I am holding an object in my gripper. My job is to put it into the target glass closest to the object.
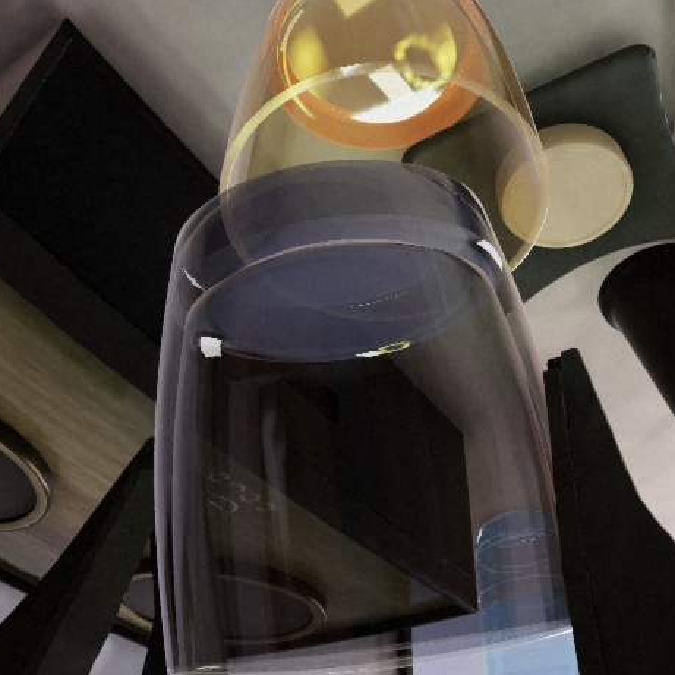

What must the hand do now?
Swing the object's rear end 7.1° left and 18.4° to the near side, pivoting on its leading end. Shift the object 11.2 mm right and 2.5 mm to the far side. Then guide it straight in.
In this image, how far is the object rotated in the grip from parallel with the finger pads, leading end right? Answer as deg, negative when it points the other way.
-1.5
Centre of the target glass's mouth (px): (385, 210)
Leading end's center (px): (331, 244)
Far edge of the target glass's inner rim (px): (382, 317)
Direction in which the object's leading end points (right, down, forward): [-0.11, -0.84, 0.52]
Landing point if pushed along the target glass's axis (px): (332, 202)
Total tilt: 19.6°
